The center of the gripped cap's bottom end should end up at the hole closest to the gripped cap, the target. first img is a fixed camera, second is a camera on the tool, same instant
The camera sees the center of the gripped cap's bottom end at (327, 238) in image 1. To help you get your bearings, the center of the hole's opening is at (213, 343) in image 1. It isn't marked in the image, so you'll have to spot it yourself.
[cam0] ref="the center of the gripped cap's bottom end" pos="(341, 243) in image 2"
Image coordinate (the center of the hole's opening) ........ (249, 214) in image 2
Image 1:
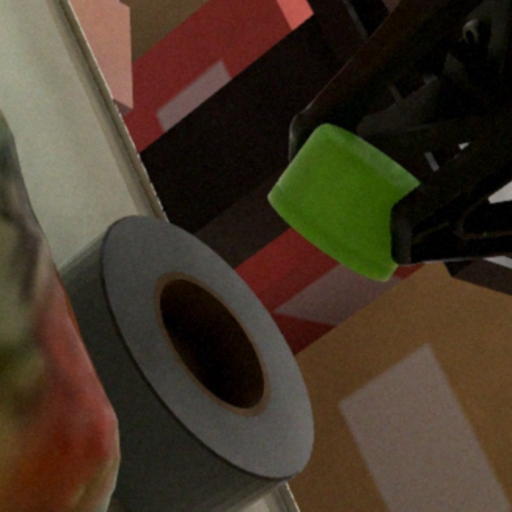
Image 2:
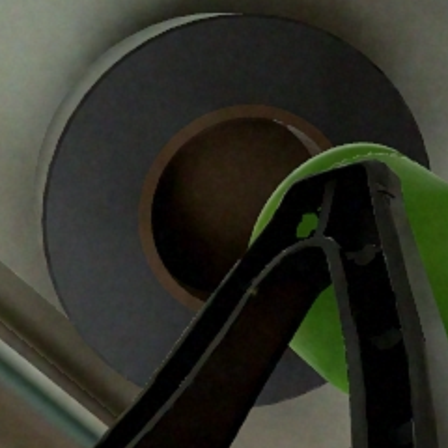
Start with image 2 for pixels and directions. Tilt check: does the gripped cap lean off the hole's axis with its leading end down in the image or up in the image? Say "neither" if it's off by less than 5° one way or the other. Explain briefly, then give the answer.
Leading end at (341, 243)
10 mm back along its center line: (380, 274)
If it were straight, that would be at (364, 257)
The difference has a component of 18.4 px down in the image
At about 7.6 px/mm, that's 18.4 / 7.6 = 2.4 mm
Its back end leans asin(2.4 / 10) = 14° that way, so its leading end points up in the image
Answer: Up

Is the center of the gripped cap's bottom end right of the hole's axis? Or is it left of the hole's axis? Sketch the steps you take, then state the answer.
Leading end at (341, 243), hole at (249, 214)
Gap along the axis ≈ 36.0 mm
Pushed straight in, it lands at (275, 203)
Its miss has a component of 26.2 px right
Scale that way ≈ 5.91 px/mm
Offset = 26.2 / 5.91 = 4.4 mm
Answer: Right

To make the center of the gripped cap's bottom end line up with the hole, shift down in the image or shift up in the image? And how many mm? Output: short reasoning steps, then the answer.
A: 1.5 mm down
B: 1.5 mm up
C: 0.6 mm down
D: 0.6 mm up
Leading end at (341, 243), hole at (249, 214)
Gap along the axis ≈ 36.0 mm
Pushed straight in, it lands at (275, 203)
Its miss has a component of 9.1 px up in the image
Scale that way ≈ 5.99 px/mm
Offset = 9.1 / 5.99 = 1.5 mm
Answer: A

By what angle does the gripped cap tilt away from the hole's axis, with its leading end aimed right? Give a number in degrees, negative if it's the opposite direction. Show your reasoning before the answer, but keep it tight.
Leading end at (341, 243)
10 mm back along its center line: (380, 274)
If it were straight, that would be at (364, 257)
The difference has a component of 17.7 px right
At about 7.3 px/mm, that's 17.7 / 7.3 = 2.4 mm
Its back end leans asin(2.4 / 10) = 14° that way, so its leading end points left
Answer: -14
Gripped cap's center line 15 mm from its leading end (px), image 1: (370, 178)
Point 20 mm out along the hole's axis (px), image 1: (283, 292)
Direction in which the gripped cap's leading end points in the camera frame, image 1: [-0.56, 0.79, 0.22]
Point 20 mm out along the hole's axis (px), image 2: (280, 235)
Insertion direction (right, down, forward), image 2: [-0.32, -0.08, 0.94]
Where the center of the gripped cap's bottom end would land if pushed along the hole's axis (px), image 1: (197, 332)

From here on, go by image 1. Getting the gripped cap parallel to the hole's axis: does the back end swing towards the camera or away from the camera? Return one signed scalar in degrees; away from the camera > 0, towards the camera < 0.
-9
